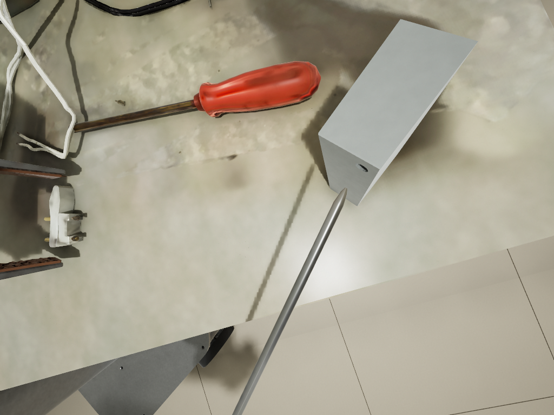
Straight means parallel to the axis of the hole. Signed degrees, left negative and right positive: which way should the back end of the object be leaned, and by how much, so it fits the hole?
-11°

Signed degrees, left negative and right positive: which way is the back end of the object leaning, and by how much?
+11°

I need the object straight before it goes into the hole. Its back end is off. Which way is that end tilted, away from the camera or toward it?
Away from the camera.
